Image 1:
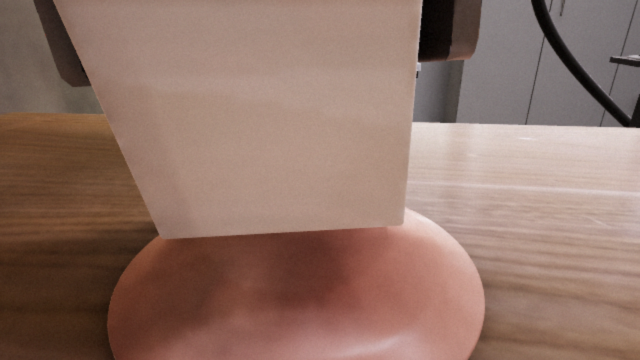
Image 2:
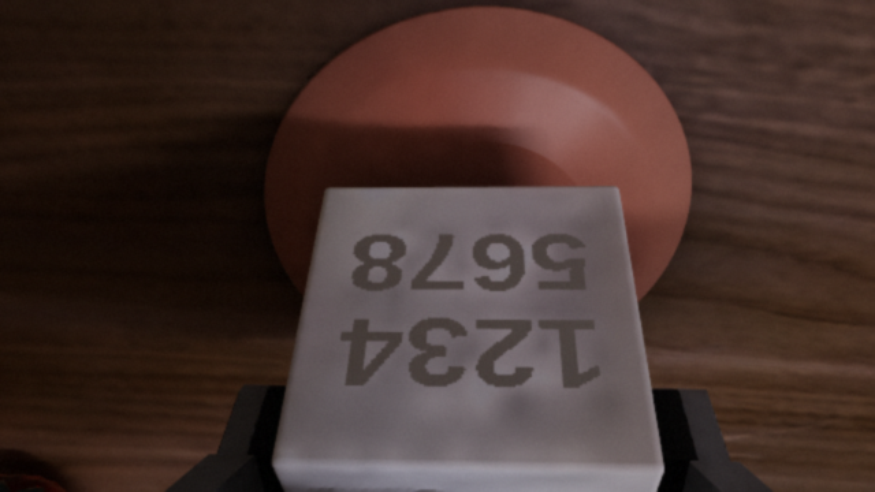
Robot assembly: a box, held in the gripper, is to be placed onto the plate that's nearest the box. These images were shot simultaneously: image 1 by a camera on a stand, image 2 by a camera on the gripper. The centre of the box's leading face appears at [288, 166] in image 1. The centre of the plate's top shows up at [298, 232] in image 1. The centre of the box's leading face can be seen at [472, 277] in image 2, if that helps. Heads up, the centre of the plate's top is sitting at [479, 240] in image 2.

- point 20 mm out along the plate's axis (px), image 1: [295, 165]
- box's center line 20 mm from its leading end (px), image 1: [278, 96]
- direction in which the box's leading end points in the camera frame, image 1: [0.07, 0.81, 0.58]
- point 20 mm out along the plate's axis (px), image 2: [484, 297]
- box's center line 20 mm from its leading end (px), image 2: [471, 360]
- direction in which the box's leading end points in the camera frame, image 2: [0.04, -0.75, 0.66]
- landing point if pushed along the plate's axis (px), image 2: [468, 226]
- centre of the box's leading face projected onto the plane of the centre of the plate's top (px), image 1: [291, 225]
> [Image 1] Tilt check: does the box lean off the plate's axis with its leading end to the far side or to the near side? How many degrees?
12° to the far side
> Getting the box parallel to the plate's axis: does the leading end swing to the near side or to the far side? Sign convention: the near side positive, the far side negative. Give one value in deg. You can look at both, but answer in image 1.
+12
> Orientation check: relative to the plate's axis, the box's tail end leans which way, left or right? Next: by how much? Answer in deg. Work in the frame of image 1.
4° left
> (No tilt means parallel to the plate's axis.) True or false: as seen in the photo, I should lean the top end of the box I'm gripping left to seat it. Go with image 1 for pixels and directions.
False
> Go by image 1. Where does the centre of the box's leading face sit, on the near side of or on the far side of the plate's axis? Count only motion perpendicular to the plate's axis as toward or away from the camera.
far side
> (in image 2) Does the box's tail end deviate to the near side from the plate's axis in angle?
no
